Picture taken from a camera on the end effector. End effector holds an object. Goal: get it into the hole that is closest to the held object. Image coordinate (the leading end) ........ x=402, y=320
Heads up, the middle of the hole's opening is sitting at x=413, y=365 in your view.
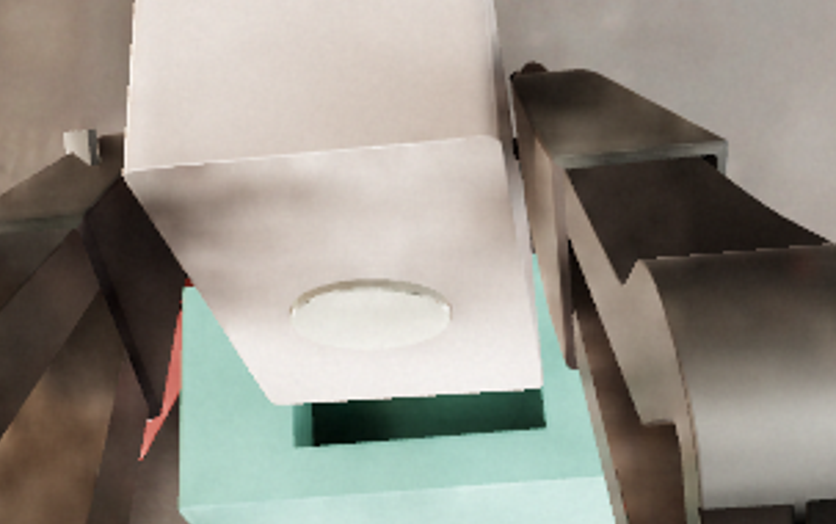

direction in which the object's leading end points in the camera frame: [0.20, 0.52, 0.83]
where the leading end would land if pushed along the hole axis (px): x=422, y=378
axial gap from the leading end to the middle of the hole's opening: 22 mm
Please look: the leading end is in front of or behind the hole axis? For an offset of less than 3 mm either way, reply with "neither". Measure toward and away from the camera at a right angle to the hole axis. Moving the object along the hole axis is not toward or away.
neither
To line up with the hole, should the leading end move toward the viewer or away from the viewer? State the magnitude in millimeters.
away, 2 mm
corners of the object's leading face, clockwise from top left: x=273, y=258, x=529, y=238, x=543, y=388, x=272, y=405
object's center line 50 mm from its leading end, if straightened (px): x=342, y=140
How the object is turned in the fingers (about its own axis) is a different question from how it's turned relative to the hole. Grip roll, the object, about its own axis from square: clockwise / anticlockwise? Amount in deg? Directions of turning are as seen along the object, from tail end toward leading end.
clockwise, 2.2°
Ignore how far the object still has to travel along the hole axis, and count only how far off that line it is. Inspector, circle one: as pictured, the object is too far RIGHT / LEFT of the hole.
Right
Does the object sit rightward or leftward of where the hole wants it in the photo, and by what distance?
Rightward, 1 mm
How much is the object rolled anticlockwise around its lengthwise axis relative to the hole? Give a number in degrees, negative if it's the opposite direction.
-1.4
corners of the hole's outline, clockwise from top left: x=290, y=307, x=529, y=285, x=546, y=428, x=293, y=448
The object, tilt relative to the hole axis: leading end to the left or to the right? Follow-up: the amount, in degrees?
right, 0.7°
